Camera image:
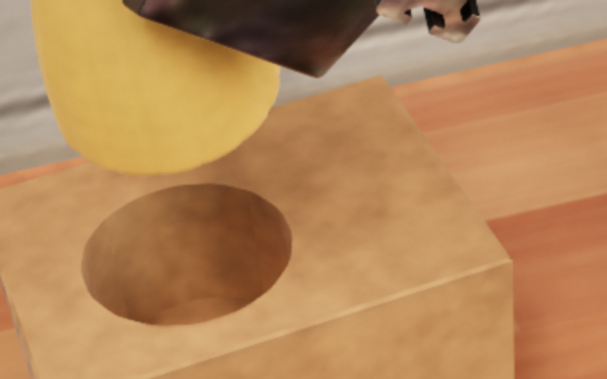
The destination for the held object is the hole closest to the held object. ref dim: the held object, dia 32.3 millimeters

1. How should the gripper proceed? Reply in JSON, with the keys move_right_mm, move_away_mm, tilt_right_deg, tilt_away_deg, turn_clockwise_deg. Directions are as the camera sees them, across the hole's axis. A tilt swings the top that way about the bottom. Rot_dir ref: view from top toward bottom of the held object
{"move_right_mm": -1.9, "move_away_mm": 2.6, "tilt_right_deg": 4, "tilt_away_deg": 11, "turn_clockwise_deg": 0}
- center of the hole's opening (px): [186, 251]
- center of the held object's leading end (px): [167, 88]
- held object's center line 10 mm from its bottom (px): [151, 38]
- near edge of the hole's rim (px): [200, 323]
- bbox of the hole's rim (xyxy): [81, 183, 292, 325]
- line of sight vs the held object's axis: 44.4°
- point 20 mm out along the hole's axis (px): [165, 149]
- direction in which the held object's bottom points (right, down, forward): [0.15, 0.53, 0.84]
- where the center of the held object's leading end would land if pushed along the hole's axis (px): [200, 259]
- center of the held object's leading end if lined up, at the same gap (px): [151, 80]
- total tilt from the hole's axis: 11.9°
